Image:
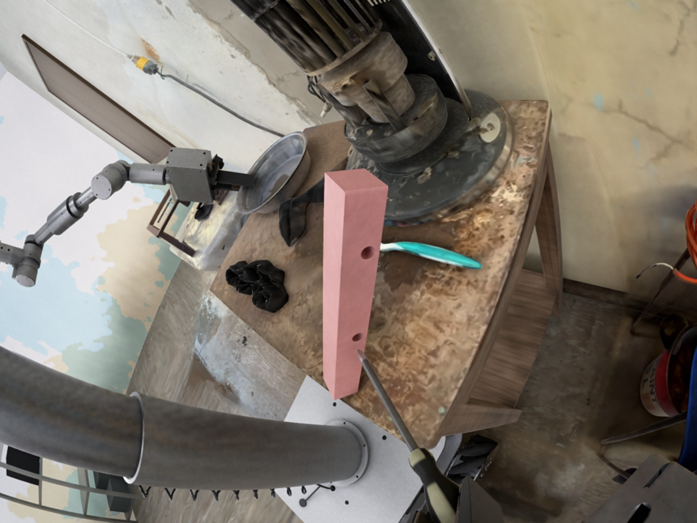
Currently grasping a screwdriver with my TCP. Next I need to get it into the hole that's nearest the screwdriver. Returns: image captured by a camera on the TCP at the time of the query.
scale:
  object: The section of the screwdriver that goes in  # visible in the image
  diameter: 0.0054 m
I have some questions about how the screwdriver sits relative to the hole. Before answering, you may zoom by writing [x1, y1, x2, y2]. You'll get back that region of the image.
[300, 300, 400, 400]
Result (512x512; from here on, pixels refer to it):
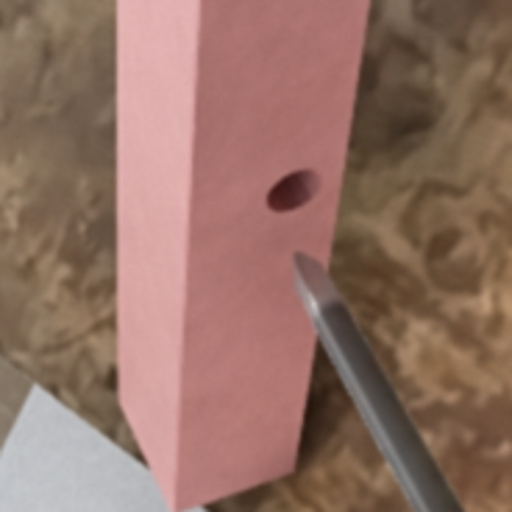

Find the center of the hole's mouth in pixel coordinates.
(294, 190)

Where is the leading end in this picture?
(296, 253)

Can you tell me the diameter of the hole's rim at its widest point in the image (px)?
62 px

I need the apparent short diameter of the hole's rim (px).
33 px

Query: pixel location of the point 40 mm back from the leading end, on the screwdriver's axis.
(406, 452)

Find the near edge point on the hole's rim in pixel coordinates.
(285, 175)

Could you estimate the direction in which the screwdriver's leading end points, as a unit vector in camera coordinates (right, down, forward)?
[-0.32, -0.42, 0.85]

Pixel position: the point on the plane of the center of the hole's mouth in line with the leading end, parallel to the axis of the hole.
(278, 222)

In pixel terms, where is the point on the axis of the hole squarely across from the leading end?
(313, 222)

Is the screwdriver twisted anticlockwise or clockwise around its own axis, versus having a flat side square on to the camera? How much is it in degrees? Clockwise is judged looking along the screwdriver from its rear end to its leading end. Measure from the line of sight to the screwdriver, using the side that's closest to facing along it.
Unclear from this view: probably between 51° clockwise and 19° clockwise. A closer look or another angle would help.

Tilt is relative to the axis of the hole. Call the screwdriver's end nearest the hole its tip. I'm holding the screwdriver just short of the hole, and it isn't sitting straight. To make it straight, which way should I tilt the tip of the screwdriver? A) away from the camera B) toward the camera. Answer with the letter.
B

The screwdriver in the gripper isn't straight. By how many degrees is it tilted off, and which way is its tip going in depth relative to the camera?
13°, tip away from the camera

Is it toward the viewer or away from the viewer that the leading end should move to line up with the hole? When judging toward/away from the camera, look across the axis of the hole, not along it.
toward
